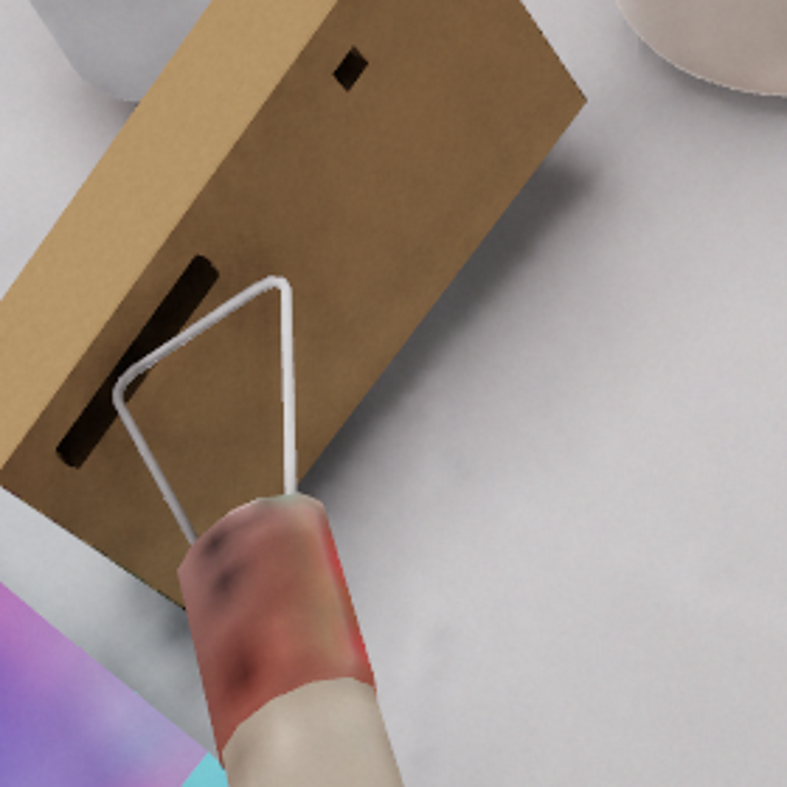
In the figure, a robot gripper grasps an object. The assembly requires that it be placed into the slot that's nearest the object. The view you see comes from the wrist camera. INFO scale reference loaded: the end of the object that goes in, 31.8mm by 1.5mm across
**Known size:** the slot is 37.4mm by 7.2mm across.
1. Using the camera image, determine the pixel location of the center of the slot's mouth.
(136, 363)

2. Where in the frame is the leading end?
(195, 325)

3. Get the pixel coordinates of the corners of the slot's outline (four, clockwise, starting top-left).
(199, 250), (222, 272), (76, 472), (51, 454)

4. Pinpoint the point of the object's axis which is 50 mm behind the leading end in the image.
(249, 534)

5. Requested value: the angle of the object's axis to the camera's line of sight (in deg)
34°

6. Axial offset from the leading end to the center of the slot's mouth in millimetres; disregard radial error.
6.2 mm

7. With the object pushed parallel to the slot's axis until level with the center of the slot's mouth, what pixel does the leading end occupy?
(170, 307)

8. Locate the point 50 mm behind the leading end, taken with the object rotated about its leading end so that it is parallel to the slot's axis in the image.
(413, 486)

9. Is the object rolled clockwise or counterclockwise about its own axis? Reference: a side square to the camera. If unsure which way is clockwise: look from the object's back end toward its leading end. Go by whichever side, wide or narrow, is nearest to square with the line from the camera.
counterclockwise

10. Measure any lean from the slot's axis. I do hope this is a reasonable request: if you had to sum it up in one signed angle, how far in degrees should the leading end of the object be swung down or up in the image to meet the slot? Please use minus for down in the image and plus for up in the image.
-21°

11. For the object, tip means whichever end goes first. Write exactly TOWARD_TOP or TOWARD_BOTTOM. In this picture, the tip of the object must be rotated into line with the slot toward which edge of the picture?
TOWARD_BOTTOM

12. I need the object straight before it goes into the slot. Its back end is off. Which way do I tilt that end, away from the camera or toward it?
Away from the camera.

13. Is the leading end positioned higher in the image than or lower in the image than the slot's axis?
higher

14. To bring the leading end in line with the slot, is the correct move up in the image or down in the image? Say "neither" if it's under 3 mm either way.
down

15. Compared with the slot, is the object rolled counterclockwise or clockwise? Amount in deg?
clockwise, 7°

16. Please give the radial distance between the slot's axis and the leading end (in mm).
9.7 mm

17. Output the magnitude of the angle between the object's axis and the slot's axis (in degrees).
29°
